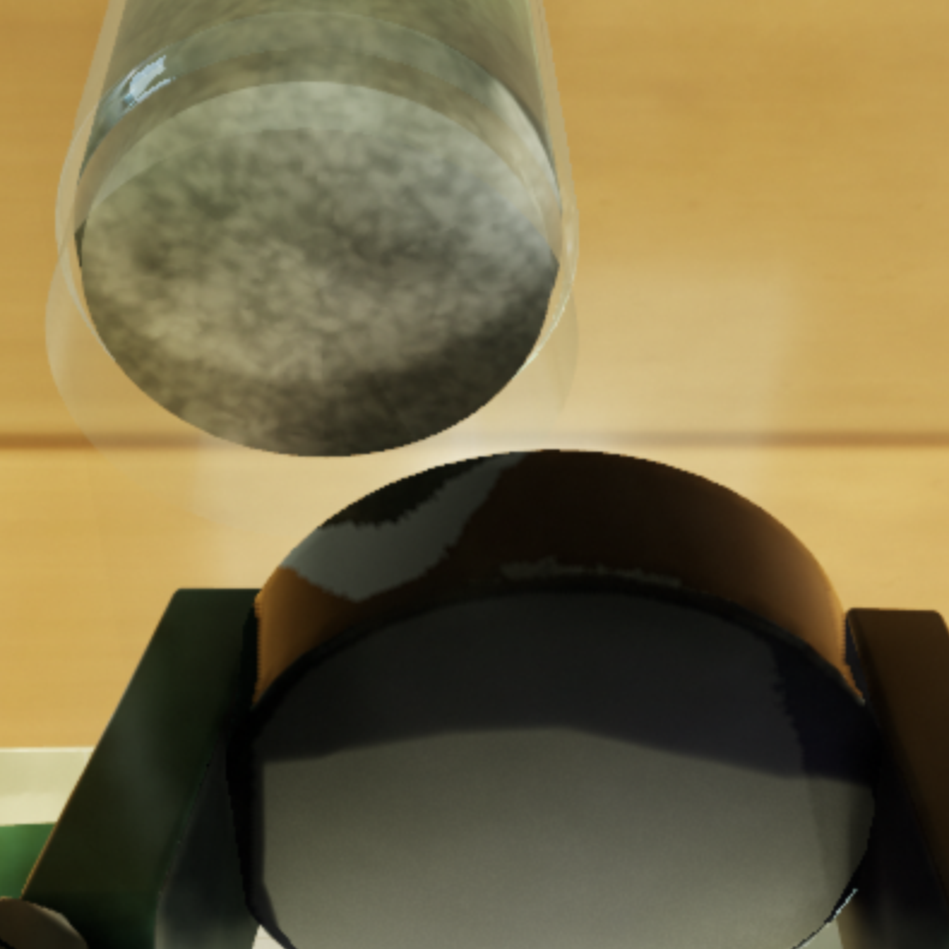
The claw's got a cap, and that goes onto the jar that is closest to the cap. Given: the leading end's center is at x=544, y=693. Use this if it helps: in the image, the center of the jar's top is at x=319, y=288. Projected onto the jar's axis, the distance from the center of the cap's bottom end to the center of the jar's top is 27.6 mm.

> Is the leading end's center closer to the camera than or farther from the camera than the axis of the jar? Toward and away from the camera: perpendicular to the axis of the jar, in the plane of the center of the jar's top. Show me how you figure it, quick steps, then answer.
Leading end at x=544, y=693, jar at x=319, y=288
Gap along the axis ≈ 27.6 mm
Pushed straight on, it lands at x=518, y=435
Its miss has a component of 152.9 px farther from the camera
Scale that way ≈ 9.3 px/mm
Offset = 152.9 / 9.3 = 16.4 mm
=> farther
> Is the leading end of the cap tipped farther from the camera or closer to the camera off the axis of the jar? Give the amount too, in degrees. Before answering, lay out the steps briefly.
If it were straight, the cap would be seen about 53° from end-on
It's seen about 46° from end-on
Its tail end leans 53 - 46 = 7° closer to the camera, so its leading end points farther from the camera
=> farther, 7 degrees
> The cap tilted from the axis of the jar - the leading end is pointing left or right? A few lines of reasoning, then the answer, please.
Leading end at x=544, y=693
10 mm back along its center line: x=551, y=801
If it were straight, that would be at x=555, y=812
The difference has a component of 5.1 px left
At about 14.79 px/mm, that's 5.1 / 14.79 = 0.3 mm
Its tail end leans asin(0.3 / 10) = 2° that way, so its leading end points right
=> right
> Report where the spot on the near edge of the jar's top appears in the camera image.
x=301, y=79
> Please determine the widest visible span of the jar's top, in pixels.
474 px
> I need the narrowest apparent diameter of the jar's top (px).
376 px
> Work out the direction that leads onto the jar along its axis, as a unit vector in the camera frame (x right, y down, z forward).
[-0.06, -0.66, 0.75]
